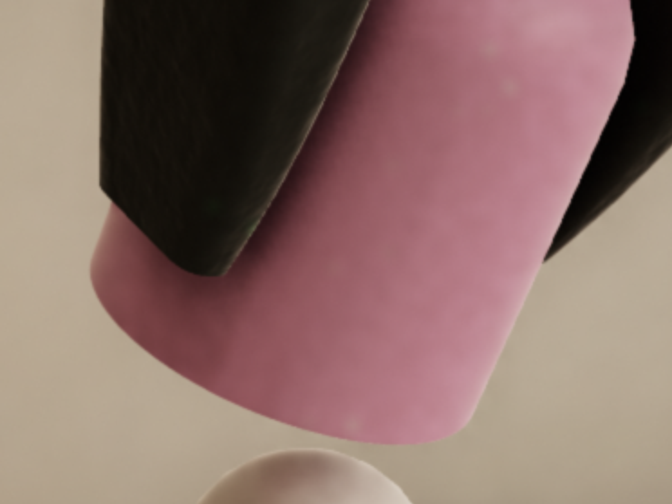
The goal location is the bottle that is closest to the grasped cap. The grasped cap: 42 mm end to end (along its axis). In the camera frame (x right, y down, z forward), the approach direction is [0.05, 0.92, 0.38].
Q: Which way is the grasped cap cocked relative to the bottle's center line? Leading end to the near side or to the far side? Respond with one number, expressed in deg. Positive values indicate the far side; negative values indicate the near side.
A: 10
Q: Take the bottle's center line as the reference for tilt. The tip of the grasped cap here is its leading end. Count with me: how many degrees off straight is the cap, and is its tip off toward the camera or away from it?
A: 10 degrees, away from the camera.
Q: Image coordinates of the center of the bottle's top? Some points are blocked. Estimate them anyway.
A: (296, 456)
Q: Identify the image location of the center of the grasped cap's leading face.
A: (284, 333)
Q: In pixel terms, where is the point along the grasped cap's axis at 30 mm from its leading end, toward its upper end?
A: (411, 20)
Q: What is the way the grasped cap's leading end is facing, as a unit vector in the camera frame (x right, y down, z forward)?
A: [-0.36, 0.80, 0.48]
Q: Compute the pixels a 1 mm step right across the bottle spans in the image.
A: 10.8
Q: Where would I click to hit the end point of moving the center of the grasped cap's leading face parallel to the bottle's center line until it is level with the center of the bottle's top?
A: (292, 457)
